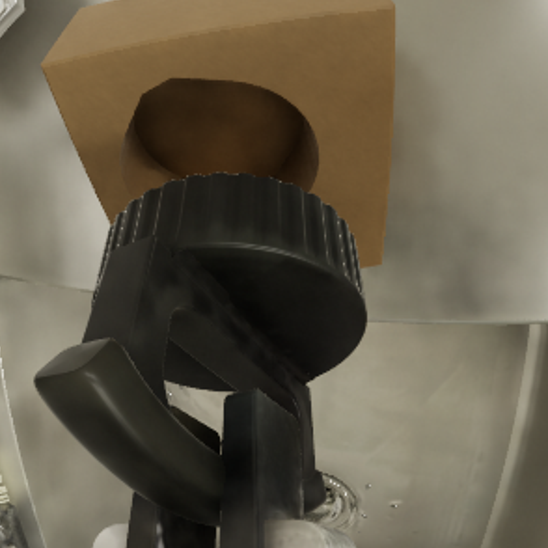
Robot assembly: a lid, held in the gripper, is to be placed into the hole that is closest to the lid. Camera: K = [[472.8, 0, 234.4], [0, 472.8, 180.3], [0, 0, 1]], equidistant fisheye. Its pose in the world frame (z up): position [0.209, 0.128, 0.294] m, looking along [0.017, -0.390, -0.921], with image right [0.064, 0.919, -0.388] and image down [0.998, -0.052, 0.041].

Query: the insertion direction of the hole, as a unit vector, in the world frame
[-0.64, -0.30, -0.71]

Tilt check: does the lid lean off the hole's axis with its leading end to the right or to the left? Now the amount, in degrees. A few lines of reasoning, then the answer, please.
Leading end at [230, 269]
50 mm back along its center line: [221, 447]
If it were straight, that would be at [237, 447]
The difference has a component of 16.7 px to the left
At about 4.73 px/mm, that's 16.7 / 4.73 = 3.5 mm
Its rear end leans asin(3.5 / 50) = 4° that way, so its leading end points to the right
Answer: right, 4 deg

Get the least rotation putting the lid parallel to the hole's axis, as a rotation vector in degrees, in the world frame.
[-3, 2, 2]

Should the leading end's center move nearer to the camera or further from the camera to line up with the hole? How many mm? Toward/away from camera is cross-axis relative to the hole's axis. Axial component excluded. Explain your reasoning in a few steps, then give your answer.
Leading end at [230, 269], hole at [220, 168]
Gap along the axis ≈ 50.3 mm
Pushed straight in, it lands at [226, 156]
Its miss has a component of 12.1 px nearer to the camera
Scale that way ≈ 2.22 px/mm
Offset = 12.1 / 2.22 = 5.5 mm
Answer: further, 5.5 mm

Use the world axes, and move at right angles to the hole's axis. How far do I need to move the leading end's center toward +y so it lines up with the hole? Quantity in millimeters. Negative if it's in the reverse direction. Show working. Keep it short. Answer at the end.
Move to the right ≈ -2.3 mm, along [0.04, 0.91, -0.41]
Move further from the camera ≈ 5.5 mm, along [0.77, -0.29, -0.57]
y: -2.3 × 0.91 + 5.5 × -0.29 = -3.7 mm
Answer: -3.7

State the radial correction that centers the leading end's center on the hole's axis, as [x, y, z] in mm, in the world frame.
[4.1, -3.7, -2.1]

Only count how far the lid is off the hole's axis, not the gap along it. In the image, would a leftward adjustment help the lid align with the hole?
Yes

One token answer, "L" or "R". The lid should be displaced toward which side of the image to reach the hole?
L
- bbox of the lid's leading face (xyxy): [106, 171, 357, 334]
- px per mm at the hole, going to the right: 2.8
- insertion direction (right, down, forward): [-0.03, -0.65, 0.76]
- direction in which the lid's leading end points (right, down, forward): [0.04, -0.64, 0.77]
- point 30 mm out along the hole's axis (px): [221, 229]
